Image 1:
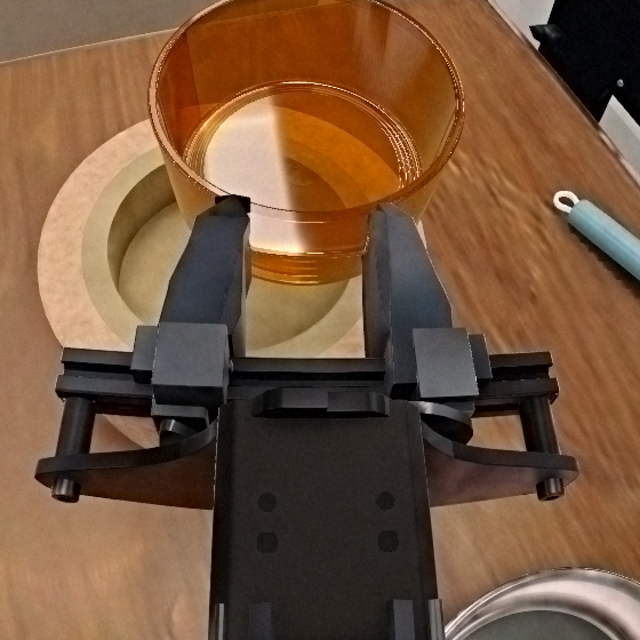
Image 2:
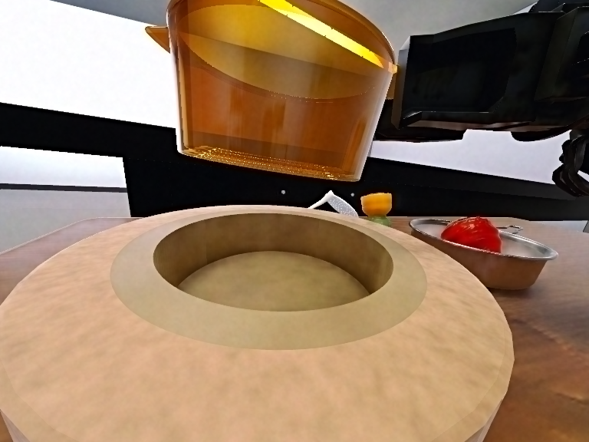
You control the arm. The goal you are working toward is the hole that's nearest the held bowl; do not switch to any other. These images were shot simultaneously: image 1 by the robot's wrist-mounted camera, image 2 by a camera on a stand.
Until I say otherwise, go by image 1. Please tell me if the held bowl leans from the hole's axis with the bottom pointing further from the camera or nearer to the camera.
Further
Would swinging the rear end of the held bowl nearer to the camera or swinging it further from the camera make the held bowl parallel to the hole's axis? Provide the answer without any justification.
Further
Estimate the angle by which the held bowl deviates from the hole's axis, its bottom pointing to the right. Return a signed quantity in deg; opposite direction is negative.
1
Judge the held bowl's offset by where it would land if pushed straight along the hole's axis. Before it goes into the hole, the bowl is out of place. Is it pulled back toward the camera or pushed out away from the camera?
Pushed out
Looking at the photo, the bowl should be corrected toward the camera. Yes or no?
Yes
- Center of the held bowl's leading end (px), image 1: [301, 172]
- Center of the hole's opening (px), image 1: [230, 239]
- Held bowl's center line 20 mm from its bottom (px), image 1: [304, 132]
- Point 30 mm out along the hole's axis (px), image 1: [227, 181]
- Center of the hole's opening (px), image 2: [279, 238]
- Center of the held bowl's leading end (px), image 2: [273, 166]
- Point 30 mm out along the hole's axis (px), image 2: [284, 159]
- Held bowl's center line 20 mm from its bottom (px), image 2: [279, 119]
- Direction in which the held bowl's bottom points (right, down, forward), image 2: [-0.16, 0.95, 0.28]
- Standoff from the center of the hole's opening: 27.1 mm
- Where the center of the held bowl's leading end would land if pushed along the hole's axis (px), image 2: [271, 221]
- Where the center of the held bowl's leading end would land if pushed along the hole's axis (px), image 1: [297, 224]
